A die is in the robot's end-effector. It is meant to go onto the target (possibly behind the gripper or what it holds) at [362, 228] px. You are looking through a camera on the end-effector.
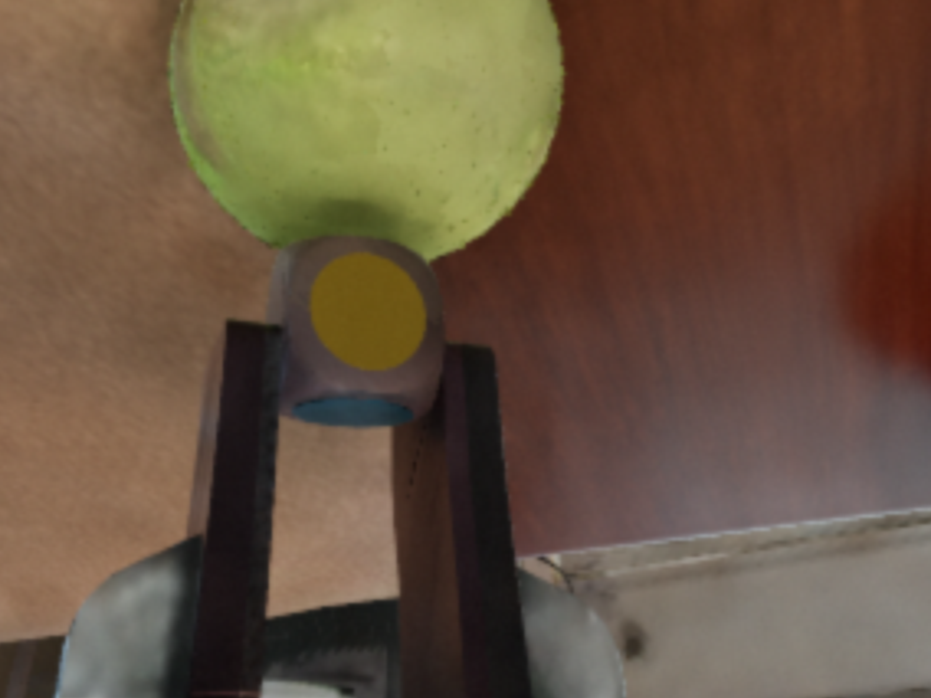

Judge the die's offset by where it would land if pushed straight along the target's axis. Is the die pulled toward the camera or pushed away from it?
pulled
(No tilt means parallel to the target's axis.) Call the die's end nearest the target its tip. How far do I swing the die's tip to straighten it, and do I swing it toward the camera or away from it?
14.8°, away from the camera
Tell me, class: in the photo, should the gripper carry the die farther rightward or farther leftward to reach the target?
It should carry it farther rightward.
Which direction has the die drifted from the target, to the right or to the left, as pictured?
It has drifted to the left.
